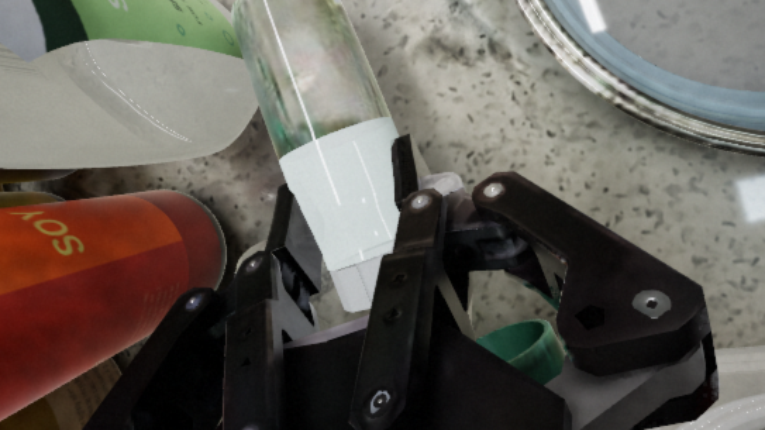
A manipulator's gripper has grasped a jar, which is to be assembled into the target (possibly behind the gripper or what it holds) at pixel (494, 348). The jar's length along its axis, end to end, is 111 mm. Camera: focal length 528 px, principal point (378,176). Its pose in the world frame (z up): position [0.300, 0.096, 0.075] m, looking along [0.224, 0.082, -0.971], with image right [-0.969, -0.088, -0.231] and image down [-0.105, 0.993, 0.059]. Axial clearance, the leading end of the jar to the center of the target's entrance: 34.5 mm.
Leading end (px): (393,289)
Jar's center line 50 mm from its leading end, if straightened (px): (328,161)
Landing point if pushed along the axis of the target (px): (440,381)

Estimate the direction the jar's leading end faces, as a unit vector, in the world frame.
[-0.46, 0.89, 0.00]

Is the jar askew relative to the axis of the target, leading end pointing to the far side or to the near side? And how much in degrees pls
Far side, 3°

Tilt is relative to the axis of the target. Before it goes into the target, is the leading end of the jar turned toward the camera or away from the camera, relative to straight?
away

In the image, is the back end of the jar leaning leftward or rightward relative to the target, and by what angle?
Rightward, 6°

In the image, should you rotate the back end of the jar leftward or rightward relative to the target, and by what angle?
Leftward, 6°

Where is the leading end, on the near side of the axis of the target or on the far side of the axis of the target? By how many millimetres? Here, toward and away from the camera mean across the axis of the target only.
Near side, 5.3 mm

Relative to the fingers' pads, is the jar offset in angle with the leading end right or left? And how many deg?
0°
